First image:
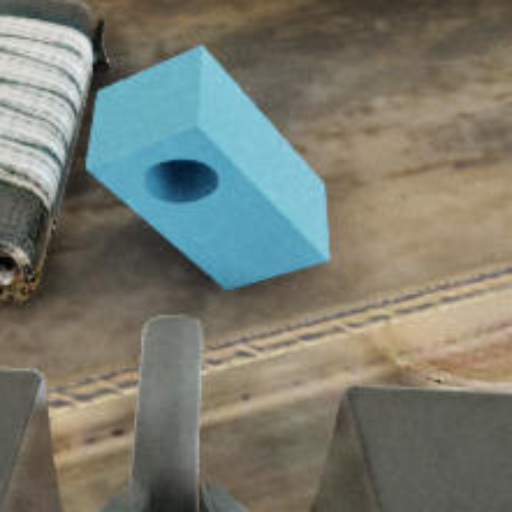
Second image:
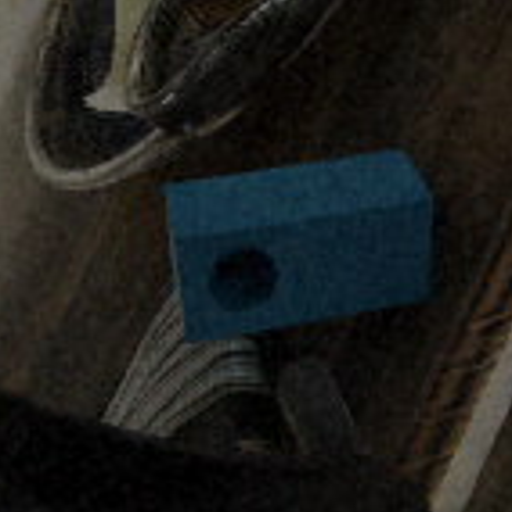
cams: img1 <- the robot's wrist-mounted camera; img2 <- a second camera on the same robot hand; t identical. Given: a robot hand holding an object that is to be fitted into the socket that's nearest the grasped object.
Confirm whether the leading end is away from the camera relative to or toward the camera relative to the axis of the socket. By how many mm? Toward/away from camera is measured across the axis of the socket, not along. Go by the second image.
Away, 4.5 mm
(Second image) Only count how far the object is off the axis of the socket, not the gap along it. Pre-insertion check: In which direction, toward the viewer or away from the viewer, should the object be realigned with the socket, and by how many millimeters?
Toward the viewer, 4.5 mm
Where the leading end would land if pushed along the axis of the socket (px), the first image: [181, 200]
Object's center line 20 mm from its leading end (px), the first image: [167, 430]
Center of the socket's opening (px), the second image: [243, 279]
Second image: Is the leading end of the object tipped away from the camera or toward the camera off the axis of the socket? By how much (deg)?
Toward, 6 degrees
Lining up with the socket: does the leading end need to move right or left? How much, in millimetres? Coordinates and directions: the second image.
Left, 4.9 mm
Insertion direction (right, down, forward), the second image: [-0.26, -0.44, 0.86]
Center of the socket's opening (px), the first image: [180, 181]
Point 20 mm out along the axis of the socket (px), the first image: [174, 265]
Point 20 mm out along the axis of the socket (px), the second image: [260, 339]
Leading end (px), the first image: [173, 321]
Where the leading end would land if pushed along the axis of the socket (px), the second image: [270, 288]
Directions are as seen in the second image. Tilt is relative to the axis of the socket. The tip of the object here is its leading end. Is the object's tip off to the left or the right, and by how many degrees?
The left, 6°
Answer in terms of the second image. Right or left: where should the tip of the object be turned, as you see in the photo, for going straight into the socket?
right
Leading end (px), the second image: [298, 375]
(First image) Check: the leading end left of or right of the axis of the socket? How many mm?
Right, 0.4 mm
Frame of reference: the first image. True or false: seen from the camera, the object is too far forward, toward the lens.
False
